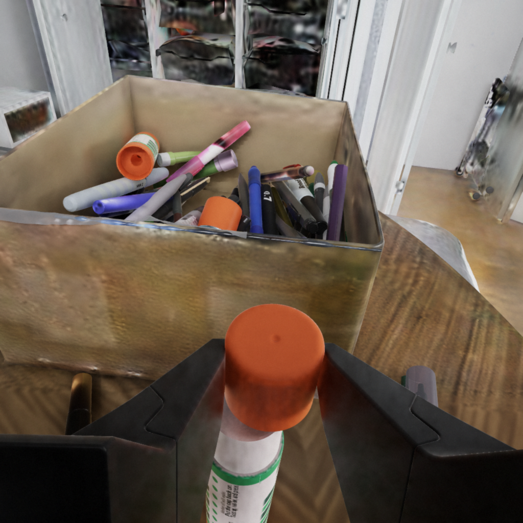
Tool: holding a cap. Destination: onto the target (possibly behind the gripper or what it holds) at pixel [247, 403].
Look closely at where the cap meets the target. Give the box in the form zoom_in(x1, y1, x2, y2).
zoom_in(170, 280, 370, 480)
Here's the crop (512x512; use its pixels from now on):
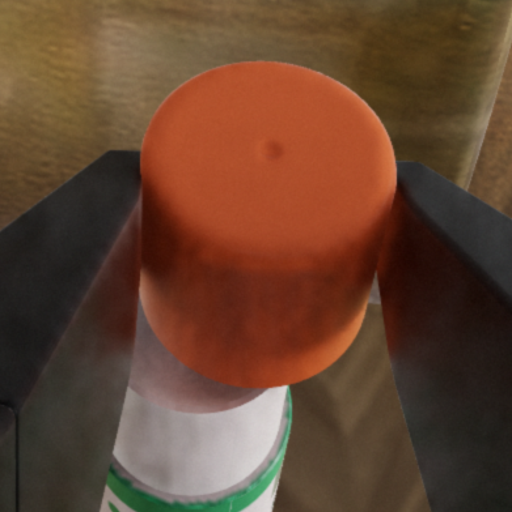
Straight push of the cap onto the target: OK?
No. Swing the cap's top 2 degrees further from the camera, pivoting on its leading end. Shift the cap 5.6 mm to the left and 2.2 mm nearer to the camera. Then slide it straight on.
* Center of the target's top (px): (198,316)
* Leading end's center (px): (253,278)
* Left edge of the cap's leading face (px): (140,264)
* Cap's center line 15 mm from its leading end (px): (263,198)
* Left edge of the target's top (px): (99,303)
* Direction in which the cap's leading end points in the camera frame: [-0.06, 0.76, 0.64]
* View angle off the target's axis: 32 degrees
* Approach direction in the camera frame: [-0.08, 0.78, 0.62]
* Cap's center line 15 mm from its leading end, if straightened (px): (266,194)
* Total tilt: 2 degrees
